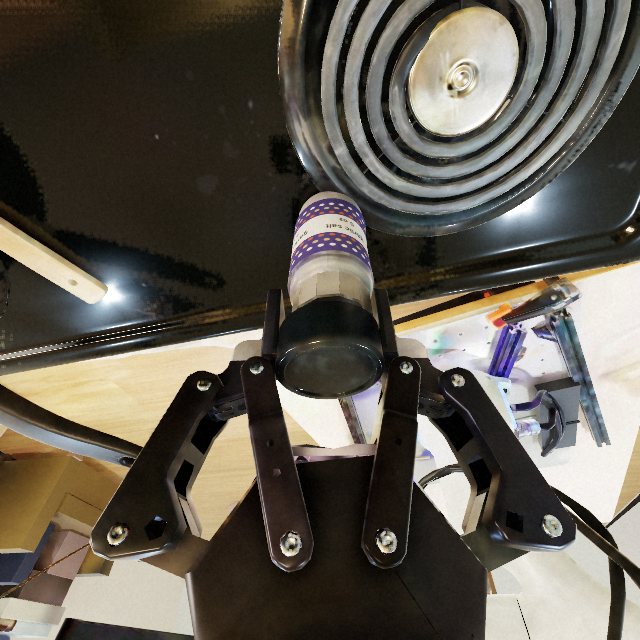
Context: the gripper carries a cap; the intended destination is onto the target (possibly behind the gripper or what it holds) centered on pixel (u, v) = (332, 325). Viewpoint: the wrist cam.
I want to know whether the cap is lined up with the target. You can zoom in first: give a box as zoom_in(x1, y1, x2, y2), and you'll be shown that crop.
zoom_in(240, 220, 430, 410)
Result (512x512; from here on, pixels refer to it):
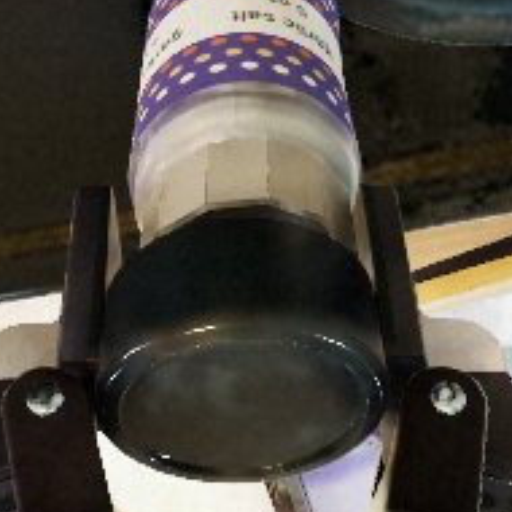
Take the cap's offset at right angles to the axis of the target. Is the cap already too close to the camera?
Yes
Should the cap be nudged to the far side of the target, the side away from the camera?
Yes
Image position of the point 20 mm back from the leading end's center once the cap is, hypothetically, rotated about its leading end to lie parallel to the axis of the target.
(241, 403)
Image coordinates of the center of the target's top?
(249, 285)
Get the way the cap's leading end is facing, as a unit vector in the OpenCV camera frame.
[-0.01, -0.74, 0.67]
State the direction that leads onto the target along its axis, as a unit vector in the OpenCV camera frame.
[0.01, -0.68, 0.73]
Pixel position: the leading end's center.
(240, 308)
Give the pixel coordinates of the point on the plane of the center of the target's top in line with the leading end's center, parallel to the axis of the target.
(240, 275)
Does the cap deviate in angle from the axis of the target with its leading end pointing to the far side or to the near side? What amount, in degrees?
near side, 4.7°
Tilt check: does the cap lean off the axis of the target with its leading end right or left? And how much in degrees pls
left, 0.9°
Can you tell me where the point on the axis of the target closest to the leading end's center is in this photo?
(249, 317)
